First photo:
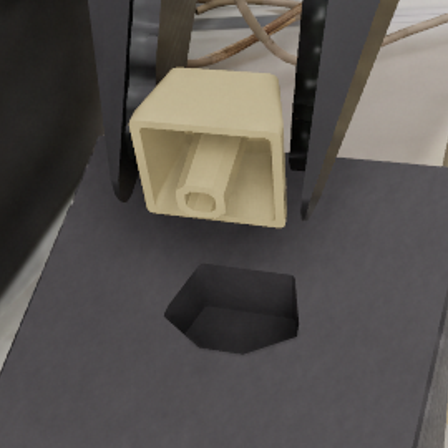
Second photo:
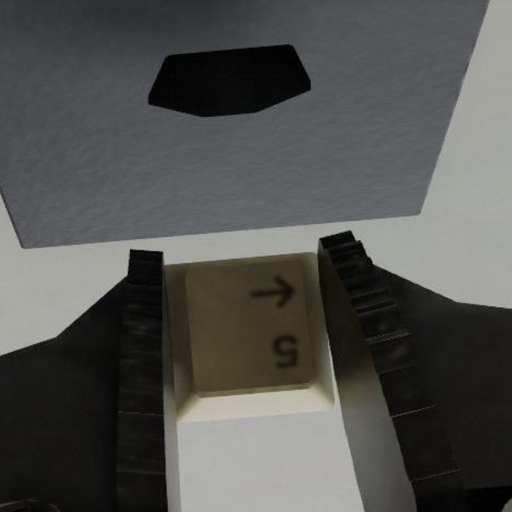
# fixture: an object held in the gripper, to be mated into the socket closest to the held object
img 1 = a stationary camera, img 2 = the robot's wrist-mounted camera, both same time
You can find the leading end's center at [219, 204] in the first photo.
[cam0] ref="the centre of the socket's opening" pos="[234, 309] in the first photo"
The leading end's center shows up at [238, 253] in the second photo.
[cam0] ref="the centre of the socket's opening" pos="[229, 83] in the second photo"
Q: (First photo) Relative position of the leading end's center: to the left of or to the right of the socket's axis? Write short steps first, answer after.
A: Leading end at [219, 204], socket at [234, 309]
Gap along the axis ≈ 20.5 mm
Pushed straight in, it lands at [229, 305]
Its miss has a component of 4.5 px left
Scale that way ≈ 7.44 px/mm
Offset = 4.5 / 7.44 = 0.6 mm
So: Left
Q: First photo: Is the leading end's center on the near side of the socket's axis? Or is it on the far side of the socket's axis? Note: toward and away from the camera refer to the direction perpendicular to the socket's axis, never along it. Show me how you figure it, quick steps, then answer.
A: The first photo: leading end at [219, 204], socket at [234, 309]
The second photo: leading end at [238, 253], socket at [229, 83]
Let g be the gap along the axis, d the offset away from the first photo's camera, and s the offset to the right in the first photo
s ≈ -0.6 mm
In the first photo it looks 13.0 mm out along the axis: 0.6 g + 0.8 d = 13.0
In the second photo it looks 17.5 mm out along the axis: 0.87 g - 0.48 d - 0.13 s = 17.5
Solving: g = 20.5 mm, d = 0.9 mm
So: Far side
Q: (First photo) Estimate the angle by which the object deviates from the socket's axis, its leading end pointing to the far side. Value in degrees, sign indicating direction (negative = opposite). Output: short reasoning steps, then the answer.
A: If it were straight, the object would be seen about 42° from end-on
It's seen about 39° from end-on
Its back end leans 42 - 39 = 3° to the near side, so its leading end points to the far side
So: +3
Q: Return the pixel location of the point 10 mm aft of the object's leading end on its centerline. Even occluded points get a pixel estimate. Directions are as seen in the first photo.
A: [213, 150]
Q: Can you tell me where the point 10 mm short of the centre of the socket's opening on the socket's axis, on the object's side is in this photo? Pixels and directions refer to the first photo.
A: [230, 263]
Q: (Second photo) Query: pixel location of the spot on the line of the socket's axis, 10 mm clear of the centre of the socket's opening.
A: [237, 165]
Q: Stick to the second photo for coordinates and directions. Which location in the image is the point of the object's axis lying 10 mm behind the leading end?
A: [247, 344]
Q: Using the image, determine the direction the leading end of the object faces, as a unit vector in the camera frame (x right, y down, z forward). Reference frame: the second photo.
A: [-0.08, -0.96, 0.27]
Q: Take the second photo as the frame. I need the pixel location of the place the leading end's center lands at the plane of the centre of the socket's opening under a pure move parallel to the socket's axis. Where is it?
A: [221, 81]
